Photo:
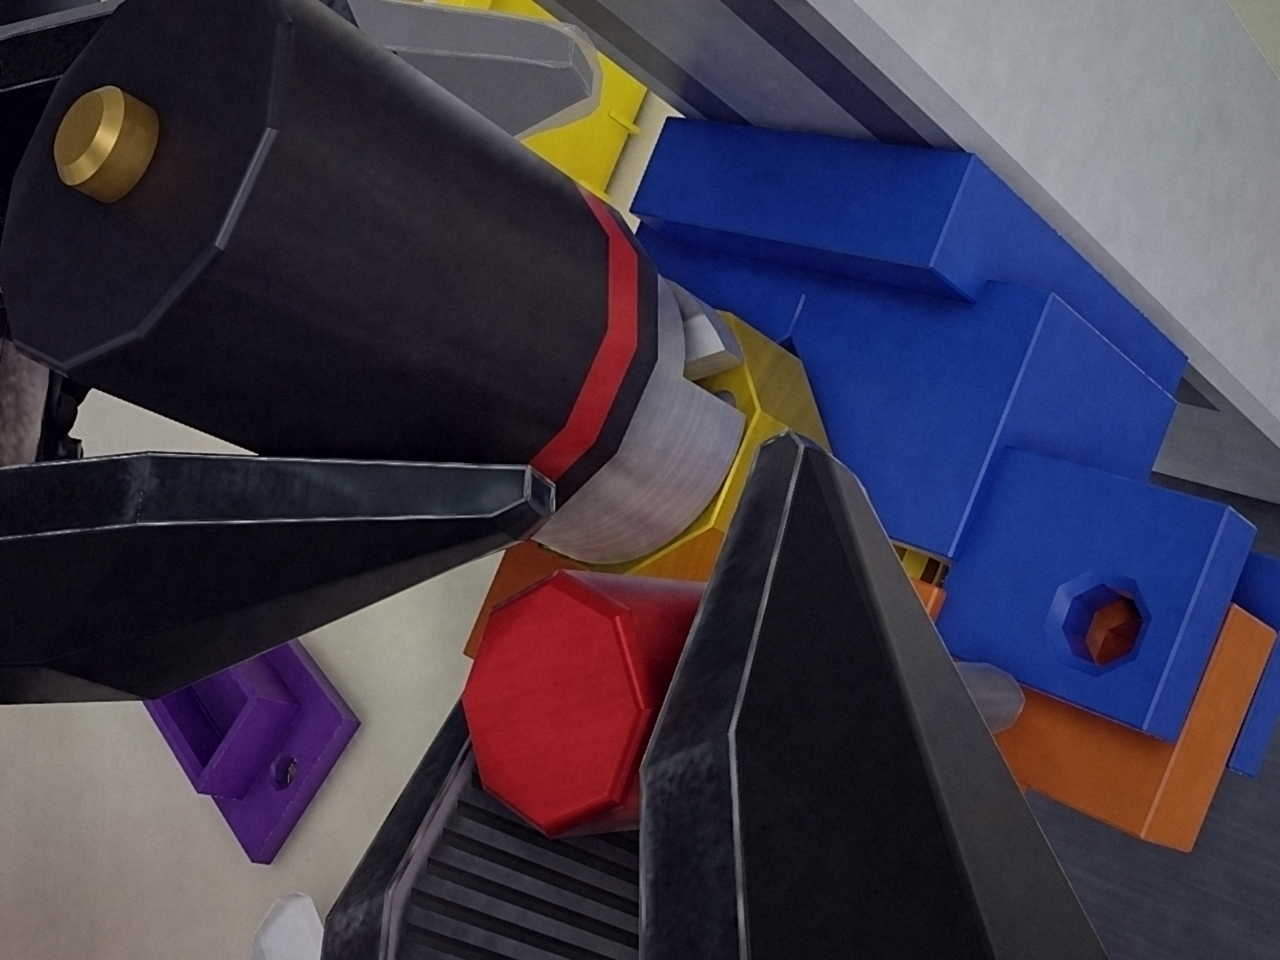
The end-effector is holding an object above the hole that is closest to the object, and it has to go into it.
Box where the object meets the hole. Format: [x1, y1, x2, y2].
[800, 430, 1240, 870]
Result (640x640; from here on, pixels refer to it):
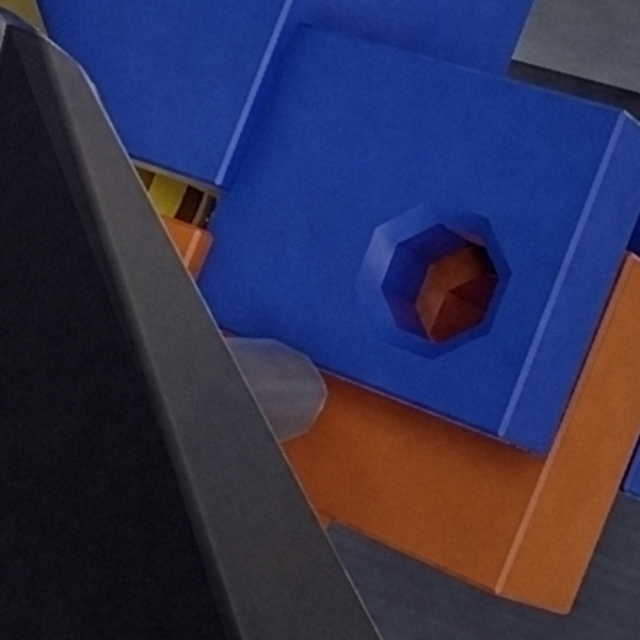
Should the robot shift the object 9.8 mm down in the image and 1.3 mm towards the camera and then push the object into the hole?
Not yet. That move goes the wrong way. Tilt the object's back end 10 degrees up in the image and 4 degrees away from the camera, pivoting on its leading end. Move the object 9.8 mm up in the image and 1.3 mm towards the camera. Then guide it straight in.
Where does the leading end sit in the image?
(309, 392)
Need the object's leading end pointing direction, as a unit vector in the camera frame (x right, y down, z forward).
[0.63, 0.11, 0.77]
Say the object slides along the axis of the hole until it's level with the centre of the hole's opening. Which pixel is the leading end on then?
(350, 408)
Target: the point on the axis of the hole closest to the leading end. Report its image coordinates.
(392, 258)
